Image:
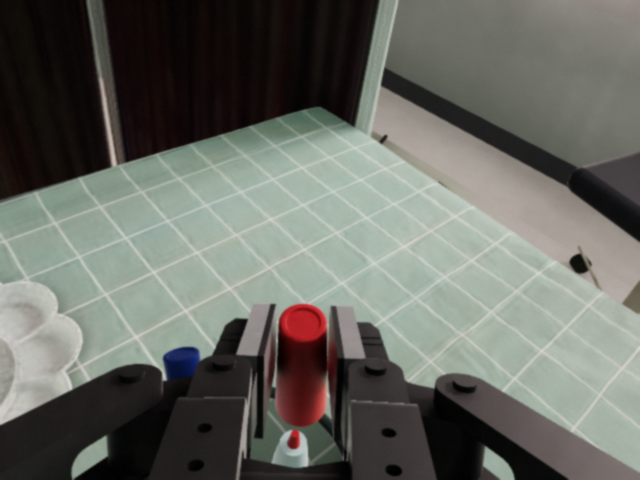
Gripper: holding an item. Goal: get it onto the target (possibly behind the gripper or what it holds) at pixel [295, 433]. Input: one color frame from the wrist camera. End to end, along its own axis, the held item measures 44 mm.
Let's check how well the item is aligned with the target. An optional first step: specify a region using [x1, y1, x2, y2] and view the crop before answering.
[220, 350, 340, 470]
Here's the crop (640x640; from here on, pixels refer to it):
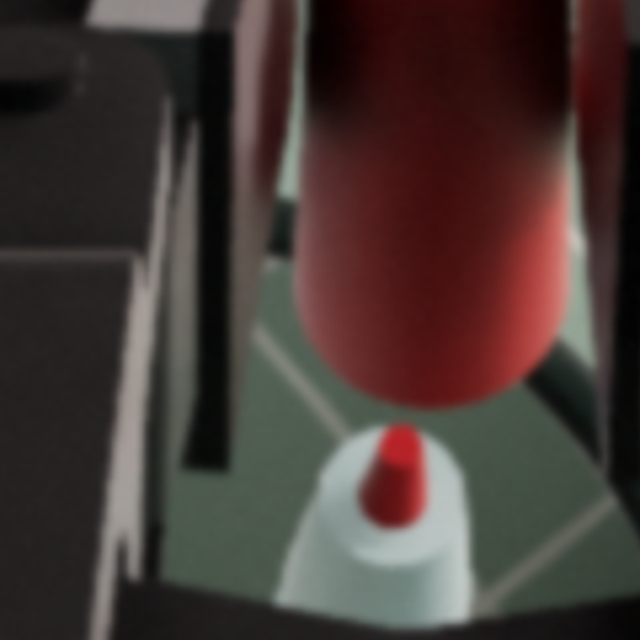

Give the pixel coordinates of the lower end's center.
(431, 279)

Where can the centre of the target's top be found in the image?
(402, 445)

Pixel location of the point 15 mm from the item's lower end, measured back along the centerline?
(434, 151)

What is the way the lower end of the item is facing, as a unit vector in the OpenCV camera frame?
[-0.04, 0.72, 0.69]

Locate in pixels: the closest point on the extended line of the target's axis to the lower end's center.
(430, 280)

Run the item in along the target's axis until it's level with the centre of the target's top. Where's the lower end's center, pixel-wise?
(402, 445)

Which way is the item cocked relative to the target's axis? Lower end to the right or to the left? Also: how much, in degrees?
Right, 4°

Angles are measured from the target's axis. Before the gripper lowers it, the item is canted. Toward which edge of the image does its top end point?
Left

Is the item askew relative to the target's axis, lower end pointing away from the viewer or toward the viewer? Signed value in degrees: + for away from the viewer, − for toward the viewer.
3

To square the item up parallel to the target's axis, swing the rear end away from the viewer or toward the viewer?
Away

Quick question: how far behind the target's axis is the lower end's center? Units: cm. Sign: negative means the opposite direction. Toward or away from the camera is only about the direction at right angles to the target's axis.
0.00

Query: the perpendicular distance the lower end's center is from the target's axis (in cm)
0.01 cm
